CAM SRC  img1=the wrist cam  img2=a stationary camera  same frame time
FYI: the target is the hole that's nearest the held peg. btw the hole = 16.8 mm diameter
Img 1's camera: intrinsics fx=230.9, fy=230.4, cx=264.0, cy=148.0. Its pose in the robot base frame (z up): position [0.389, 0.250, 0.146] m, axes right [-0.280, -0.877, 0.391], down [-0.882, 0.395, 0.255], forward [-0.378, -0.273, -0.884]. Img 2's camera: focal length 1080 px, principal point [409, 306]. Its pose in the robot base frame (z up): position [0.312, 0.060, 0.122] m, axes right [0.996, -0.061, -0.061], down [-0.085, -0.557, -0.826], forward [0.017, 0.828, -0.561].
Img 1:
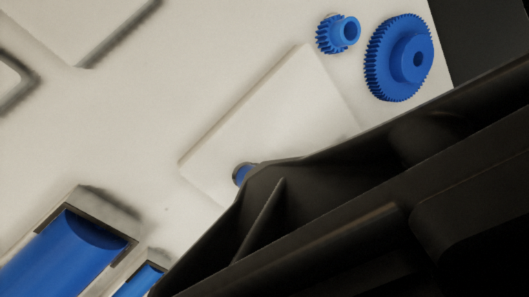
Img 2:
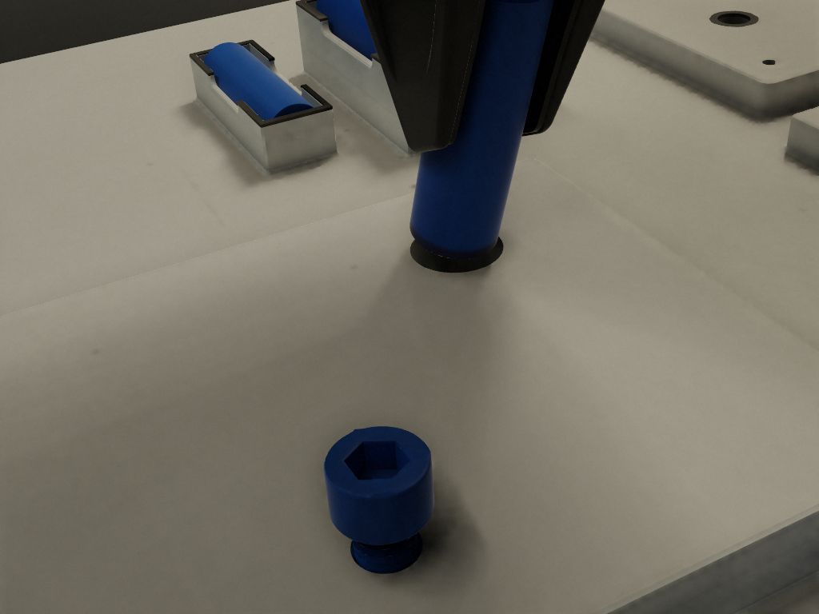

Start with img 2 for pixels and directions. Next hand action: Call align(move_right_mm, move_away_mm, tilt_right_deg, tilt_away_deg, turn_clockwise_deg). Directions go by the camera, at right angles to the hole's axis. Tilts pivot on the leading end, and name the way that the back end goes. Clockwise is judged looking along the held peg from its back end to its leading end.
align(0.4, 0.0, -11, 9, 0)
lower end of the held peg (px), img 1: [247, 177]
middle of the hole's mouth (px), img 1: [245, 175]
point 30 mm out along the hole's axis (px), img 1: [264, 196]
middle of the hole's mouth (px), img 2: [456, 247]
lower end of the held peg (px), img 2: [453, 232]
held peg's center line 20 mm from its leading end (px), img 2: [472, 140]
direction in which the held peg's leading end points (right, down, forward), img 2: [-0.13, 0.72, 0.68]
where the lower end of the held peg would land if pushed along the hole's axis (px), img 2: [454, 247]
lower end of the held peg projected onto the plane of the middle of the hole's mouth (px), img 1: [245, 175]
